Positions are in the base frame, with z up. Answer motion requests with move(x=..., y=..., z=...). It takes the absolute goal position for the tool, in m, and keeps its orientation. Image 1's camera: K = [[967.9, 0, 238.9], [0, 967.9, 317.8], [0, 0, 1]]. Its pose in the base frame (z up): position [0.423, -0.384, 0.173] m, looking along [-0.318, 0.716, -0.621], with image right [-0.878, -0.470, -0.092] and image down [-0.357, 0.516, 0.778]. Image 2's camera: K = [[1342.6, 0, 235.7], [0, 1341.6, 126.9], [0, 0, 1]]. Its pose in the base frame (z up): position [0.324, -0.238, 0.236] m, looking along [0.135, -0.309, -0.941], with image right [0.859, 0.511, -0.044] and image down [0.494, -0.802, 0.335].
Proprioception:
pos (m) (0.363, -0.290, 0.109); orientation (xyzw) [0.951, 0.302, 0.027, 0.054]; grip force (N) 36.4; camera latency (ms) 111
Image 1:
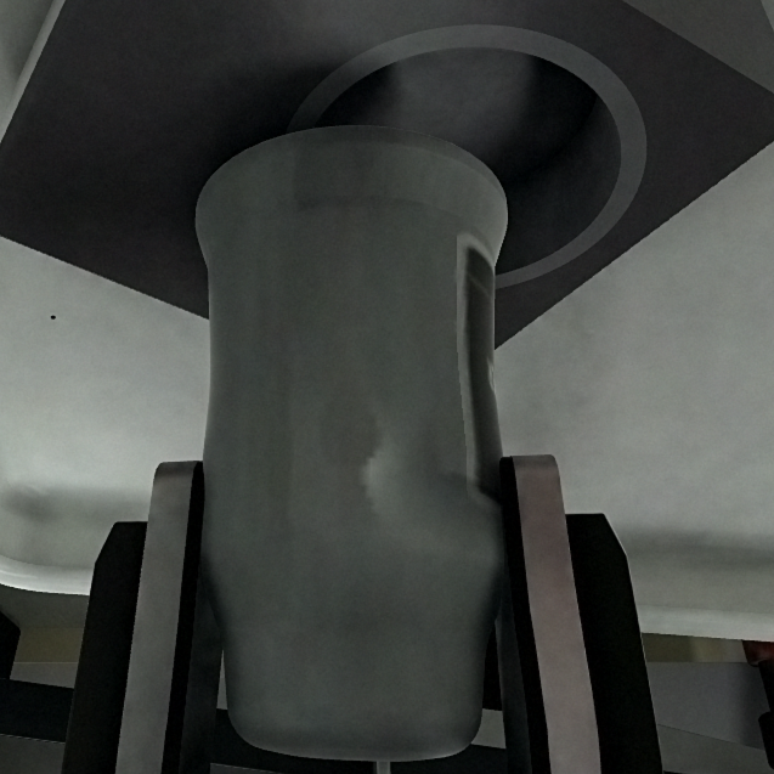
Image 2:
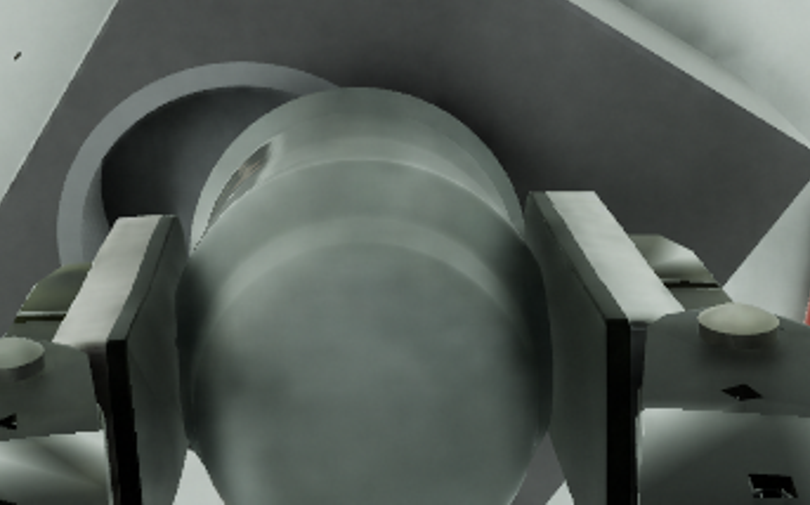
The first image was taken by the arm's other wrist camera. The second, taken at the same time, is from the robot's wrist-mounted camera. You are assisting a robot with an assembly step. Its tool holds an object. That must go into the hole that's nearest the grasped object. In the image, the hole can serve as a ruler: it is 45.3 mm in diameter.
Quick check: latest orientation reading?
[0.951, 0.302, 0.027, 0.054]
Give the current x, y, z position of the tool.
(0.363, -0.290, 0.109)
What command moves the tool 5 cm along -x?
move(x=0.313, y=-0.290, z=0.109)
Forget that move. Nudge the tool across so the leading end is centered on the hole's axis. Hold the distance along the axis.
move(x=0.351, y=-0.299, z=0.109)
